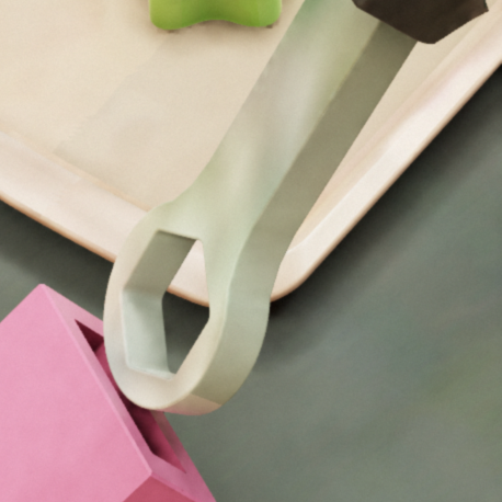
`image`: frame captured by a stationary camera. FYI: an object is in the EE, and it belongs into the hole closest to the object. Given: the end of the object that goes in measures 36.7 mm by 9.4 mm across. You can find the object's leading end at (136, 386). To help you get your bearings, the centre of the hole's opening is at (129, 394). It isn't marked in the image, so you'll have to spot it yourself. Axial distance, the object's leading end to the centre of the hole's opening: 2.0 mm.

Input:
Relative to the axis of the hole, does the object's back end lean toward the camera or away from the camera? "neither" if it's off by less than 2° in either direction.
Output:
Toward
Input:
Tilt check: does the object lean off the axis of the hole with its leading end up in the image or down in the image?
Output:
Down
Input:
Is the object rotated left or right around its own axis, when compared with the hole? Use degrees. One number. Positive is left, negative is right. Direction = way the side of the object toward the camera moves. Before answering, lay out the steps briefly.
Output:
Across its leading end, its midline runs from (115, 383) to (157, 390)
Matched to the hole, that would run from (115, 383) to (157, 389)
So it's rolled about 0°
Answer: 0
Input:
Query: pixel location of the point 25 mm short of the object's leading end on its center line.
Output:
(202, 279)
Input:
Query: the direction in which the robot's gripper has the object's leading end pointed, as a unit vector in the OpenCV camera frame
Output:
[-0.45, 0.74, 0.50]
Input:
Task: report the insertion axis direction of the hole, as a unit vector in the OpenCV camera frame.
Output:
[-0.69, 0.67, 0.27]
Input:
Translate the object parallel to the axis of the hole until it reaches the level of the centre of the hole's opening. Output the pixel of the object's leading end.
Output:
(128, 394)
